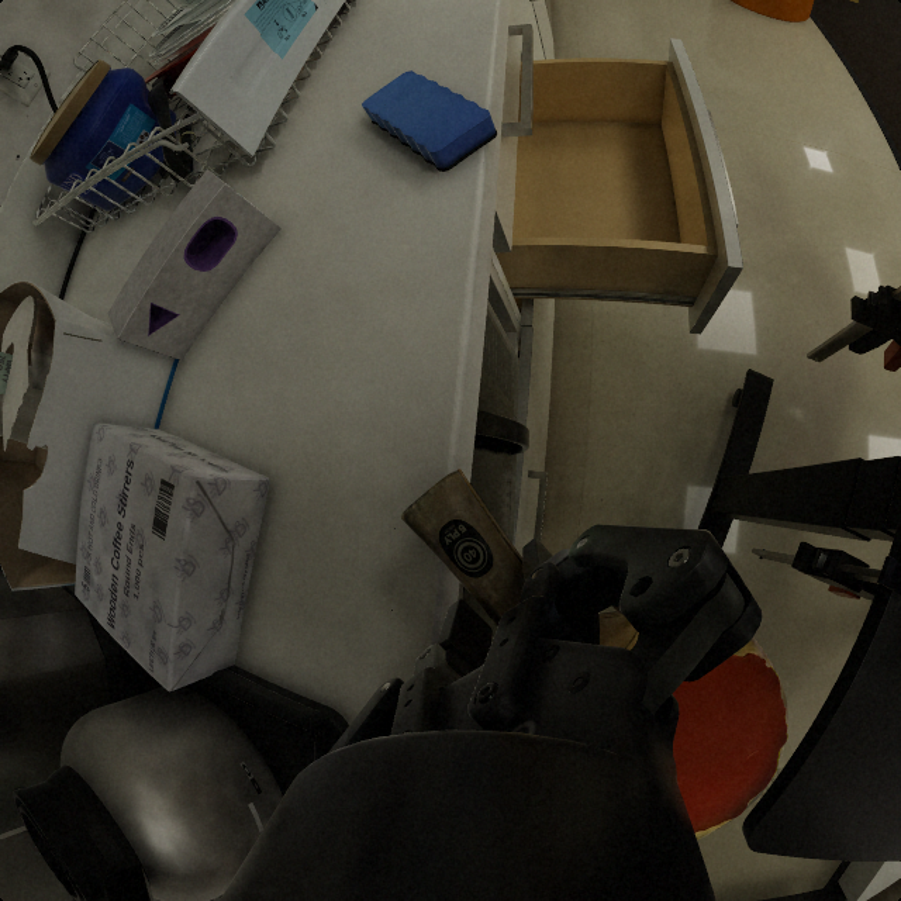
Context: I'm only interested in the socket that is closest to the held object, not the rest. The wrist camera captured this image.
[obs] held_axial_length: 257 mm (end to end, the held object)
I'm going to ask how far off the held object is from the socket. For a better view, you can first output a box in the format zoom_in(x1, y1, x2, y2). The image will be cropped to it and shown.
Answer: zoom_in(110, 100, 650, 640)
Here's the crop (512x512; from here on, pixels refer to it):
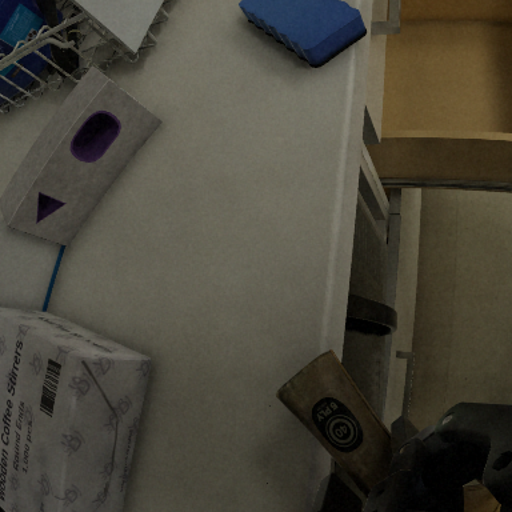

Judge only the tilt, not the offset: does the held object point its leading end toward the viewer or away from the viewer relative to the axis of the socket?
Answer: Toward

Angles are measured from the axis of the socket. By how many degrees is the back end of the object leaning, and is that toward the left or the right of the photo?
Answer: 6°, toward the left.

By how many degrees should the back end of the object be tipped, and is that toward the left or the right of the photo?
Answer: 6°, toward the right.
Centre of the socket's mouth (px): (95, 137)
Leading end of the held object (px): (302, 371)
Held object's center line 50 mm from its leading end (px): (368, 457)
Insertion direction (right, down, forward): [-0.67, -0.68, 0.28]
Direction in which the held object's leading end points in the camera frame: [-0.60, -0.78, 0.16]
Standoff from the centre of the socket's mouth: 243 mm
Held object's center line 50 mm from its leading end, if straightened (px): (378, 451)
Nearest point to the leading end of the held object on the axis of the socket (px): (303, 371)
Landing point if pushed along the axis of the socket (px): (95, 137)
